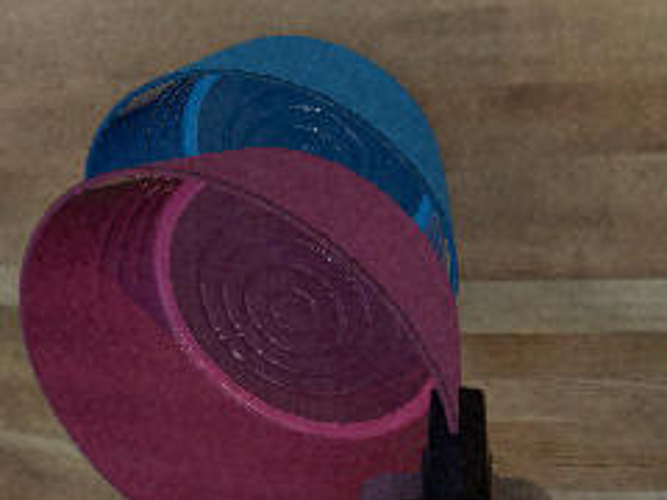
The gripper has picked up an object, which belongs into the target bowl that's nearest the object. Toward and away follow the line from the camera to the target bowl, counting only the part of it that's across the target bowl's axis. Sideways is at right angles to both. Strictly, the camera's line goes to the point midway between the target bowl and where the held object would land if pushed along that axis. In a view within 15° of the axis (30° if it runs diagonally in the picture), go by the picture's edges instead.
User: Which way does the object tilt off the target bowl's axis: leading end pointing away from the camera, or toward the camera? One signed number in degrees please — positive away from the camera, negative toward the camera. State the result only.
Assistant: 7

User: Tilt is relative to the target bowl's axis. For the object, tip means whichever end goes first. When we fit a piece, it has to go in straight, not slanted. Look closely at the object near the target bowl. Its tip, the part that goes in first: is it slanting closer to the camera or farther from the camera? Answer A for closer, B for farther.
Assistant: B

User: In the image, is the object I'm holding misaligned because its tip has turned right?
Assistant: Yes

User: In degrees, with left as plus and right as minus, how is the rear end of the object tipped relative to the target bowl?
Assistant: +10°
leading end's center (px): x=297, y=303
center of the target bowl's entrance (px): x=259, y=252
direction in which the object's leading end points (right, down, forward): [0.22, -0.33, 0.92]
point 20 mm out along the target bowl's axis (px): x=235, y=297
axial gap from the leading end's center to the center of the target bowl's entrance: 13.9 mm
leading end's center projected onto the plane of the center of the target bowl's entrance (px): x=312, y=271
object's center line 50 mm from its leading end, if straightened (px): x=236, y=441
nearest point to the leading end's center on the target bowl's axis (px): x=243, y=283
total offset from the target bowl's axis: 16.4 mm
